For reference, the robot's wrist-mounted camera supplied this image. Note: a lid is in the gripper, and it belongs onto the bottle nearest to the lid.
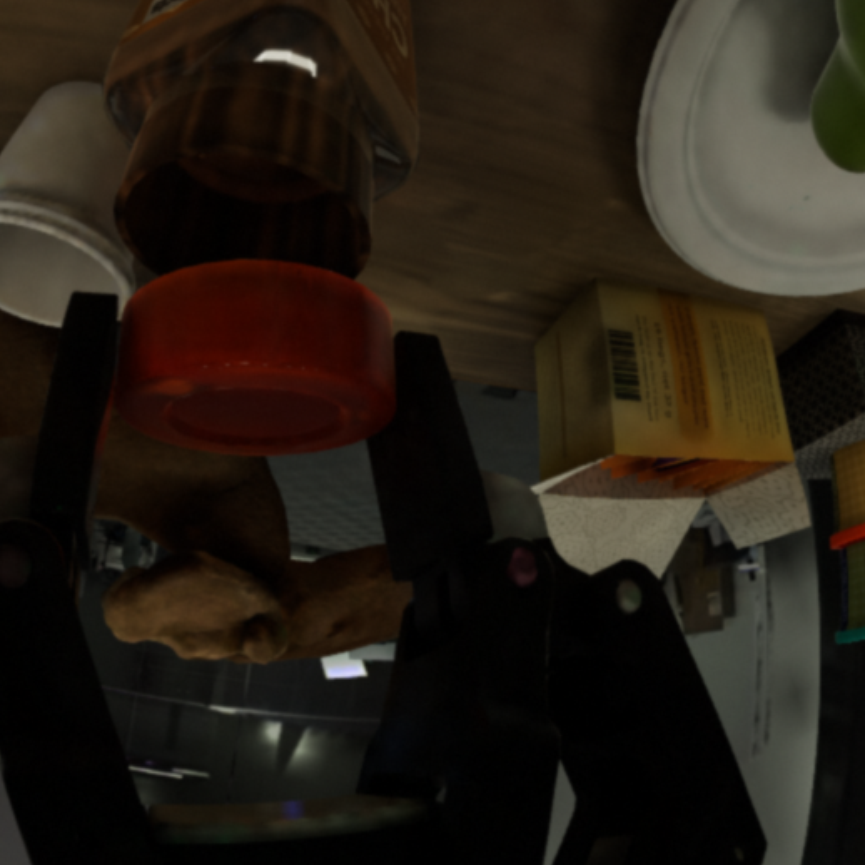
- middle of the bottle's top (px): (240, 238)
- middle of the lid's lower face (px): (257, 332)
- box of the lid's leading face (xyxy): [122, 258, 391, 382]
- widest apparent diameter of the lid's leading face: 270 px
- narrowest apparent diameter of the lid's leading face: 124 px
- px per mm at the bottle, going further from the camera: 4.1
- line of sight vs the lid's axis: 64°
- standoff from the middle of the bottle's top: 4.7 mm
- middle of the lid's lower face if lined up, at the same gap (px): (235, 265)
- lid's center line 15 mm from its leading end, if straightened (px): (244, 417)
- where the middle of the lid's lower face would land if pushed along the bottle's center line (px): (260, 307)
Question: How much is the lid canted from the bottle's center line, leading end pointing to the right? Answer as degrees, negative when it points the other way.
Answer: -7
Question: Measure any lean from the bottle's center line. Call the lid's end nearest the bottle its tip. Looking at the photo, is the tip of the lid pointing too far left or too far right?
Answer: It's pointing too far left.
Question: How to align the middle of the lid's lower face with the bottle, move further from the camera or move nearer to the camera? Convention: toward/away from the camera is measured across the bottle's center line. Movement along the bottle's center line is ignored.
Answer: nearer
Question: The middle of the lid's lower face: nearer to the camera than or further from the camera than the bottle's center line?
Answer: further
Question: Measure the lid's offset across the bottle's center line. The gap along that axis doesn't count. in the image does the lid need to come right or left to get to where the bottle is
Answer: left
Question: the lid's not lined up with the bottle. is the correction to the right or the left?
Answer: to the left
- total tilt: 7°
